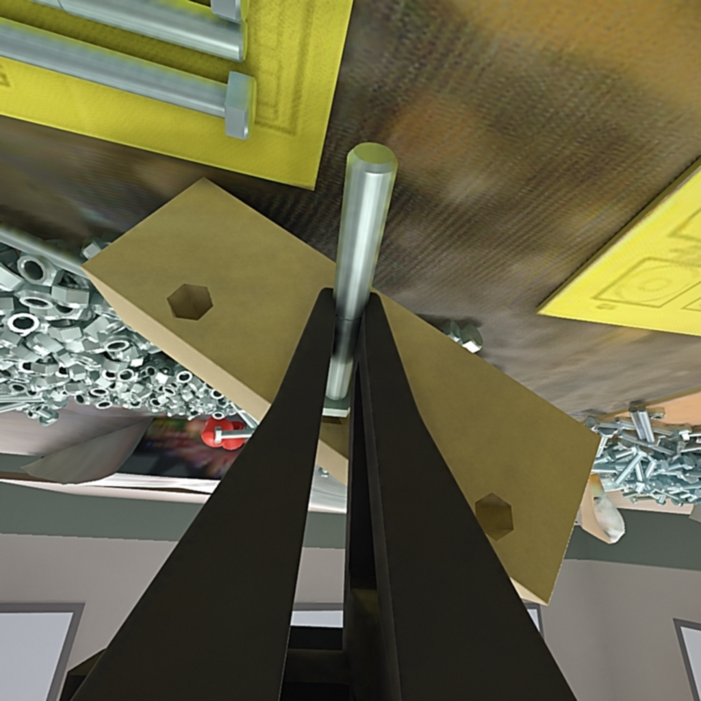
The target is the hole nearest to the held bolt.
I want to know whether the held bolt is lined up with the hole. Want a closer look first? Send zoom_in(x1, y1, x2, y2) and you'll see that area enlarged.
zoom_in(250, 260, 430, 440)
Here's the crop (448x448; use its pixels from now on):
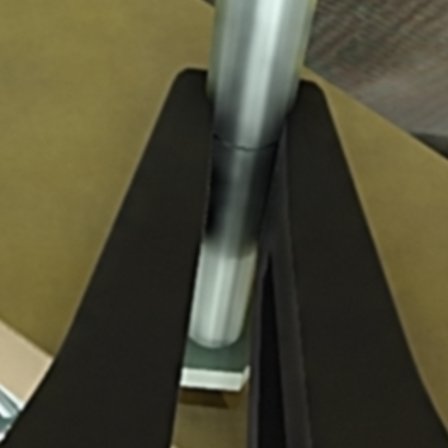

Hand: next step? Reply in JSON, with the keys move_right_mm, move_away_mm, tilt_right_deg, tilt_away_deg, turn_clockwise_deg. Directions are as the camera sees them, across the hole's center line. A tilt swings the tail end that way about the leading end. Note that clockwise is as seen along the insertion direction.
{"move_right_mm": 0.3, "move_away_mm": 0.2, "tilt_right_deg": 6, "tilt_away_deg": -9, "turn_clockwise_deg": 0}
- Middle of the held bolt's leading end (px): (210, 342)
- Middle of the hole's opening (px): (208, 354)
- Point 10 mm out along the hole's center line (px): (218, 330)
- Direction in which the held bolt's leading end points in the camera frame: [-0.11, 0.58, 0.81]
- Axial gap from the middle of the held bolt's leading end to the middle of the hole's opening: 0.5 cm
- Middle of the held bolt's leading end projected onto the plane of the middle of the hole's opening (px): (205, 355)
